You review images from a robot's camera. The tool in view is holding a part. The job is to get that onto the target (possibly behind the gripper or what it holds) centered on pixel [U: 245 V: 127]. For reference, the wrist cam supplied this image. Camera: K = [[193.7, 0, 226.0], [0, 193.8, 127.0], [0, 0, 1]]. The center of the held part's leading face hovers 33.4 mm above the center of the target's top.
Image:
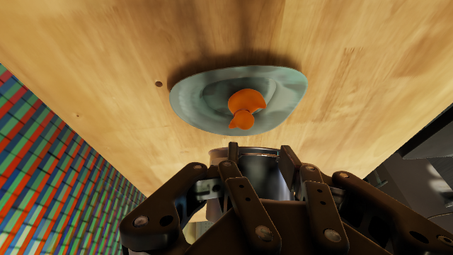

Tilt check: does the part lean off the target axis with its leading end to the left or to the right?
Right
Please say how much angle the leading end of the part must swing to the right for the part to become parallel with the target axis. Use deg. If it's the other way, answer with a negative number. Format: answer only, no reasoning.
-11
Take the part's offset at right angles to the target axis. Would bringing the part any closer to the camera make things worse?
No
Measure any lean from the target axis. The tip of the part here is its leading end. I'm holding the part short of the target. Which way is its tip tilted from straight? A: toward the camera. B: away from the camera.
A
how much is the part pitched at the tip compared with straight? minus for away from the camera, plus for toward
+20°
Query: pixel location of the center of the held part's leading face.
(250, 154)
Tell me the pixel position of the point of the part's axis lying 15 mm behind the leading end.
(250, 168)
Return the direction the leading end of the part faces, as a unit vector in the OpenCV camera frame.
[0.05, -0.95, 0.30]
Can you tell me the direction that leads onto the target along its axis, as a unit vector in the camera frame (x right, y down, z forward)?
[-0.07, -0.77, 0.63]
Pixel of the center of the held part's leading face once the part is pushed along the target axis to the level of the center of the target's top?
(246, 131)
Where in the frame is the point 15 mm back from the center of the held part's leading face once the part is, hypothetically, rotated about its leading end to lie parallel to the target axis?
(252, 166)
